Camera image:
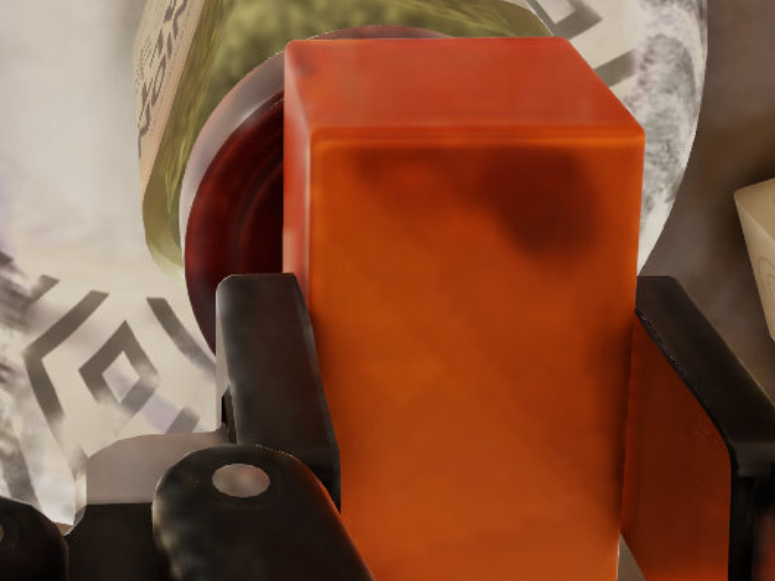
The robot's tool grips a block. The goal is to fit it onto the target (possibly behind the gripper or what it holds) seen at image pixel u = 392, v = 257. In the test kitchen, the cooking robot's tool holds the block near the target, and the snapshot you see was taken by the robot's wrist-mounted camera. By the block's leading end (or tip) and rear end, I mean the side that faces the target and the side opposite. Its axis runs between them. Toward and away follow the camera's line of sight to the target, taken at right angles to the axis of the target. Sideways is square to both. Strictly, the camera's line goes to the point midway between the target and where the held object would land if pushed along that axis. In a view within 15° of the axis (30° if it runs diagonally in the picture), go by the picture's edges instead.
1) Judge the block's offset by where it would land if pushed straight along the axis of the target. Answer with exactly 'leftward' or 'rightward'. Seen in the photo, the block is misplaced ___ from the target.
rightward
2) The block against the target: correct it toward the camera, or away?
toward the camera
